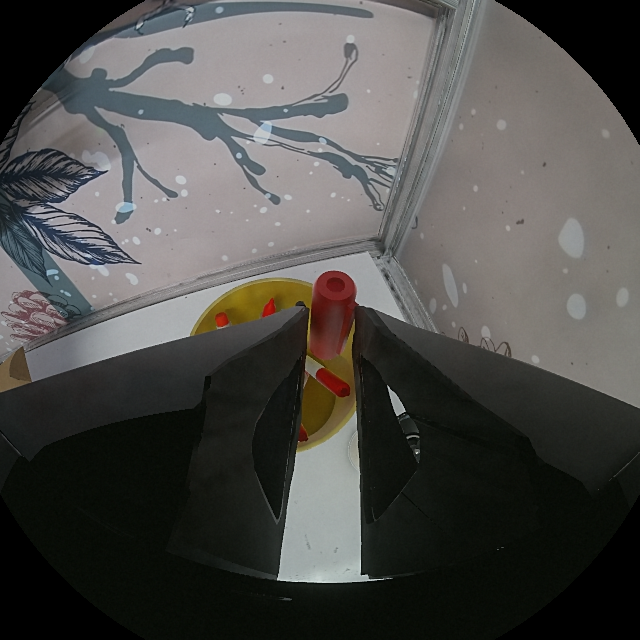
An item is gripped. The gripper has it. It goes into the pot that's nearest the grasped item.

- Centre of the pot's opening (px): [272, 355]
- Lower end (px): [325, 344]
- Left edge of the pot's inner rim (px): [186, 362]
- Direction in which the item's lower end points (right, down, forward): [-0.05, 0.51, 0.86]
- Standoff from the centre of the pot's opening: 52.0 mm
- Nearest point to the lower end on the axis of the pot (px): [259, 314]
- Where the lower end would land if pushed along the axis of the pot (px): [318, 377]
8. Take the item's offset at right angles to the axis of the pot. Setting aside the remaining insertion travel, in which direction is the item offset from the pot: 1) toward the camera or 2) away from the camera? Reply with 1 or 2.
1
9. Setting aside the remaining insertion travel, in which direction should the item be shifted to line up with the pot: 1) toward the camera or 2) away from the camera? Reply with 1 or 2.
2
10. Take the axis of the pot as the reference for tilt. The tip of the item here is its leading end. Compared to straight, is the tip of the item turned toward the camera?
Yes
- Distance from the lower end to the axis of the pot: 31.0 mm
